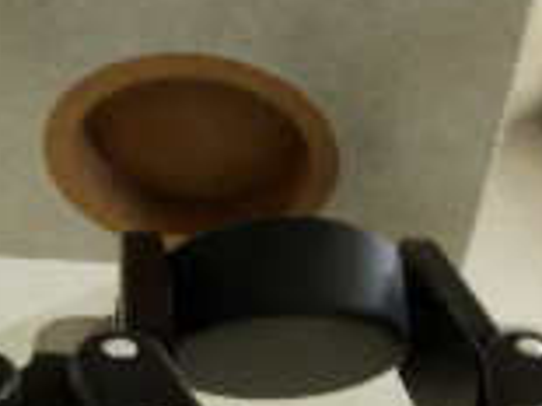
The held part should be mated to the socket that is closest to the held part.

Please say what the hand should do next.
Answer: Tilt the held part's back end 6° left and 10° towards the camera, pivoting on its leading end. Shift the held part 16.9 mm left and 6.4 mm towards the camera. Then guide it straight in.
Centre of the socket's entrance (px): (190, 164)
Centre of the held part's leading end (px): (277, 271)
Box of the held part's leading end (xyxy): [155, 211, 399, 318]
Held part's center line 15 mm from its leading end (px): (281, 351)
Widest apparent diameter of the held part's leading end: 244 px
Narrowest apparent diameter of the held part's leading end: 107 px
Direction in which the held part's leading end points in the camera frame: [0.02, -0.84, 0.55]
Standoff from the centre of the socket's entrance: 17.7 mm
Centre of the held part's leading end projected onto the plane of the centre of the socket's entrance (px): (280, 193)
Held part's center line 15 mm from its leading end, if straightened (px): (274, 344)
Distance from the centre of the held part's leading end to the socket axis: 18.1 mm
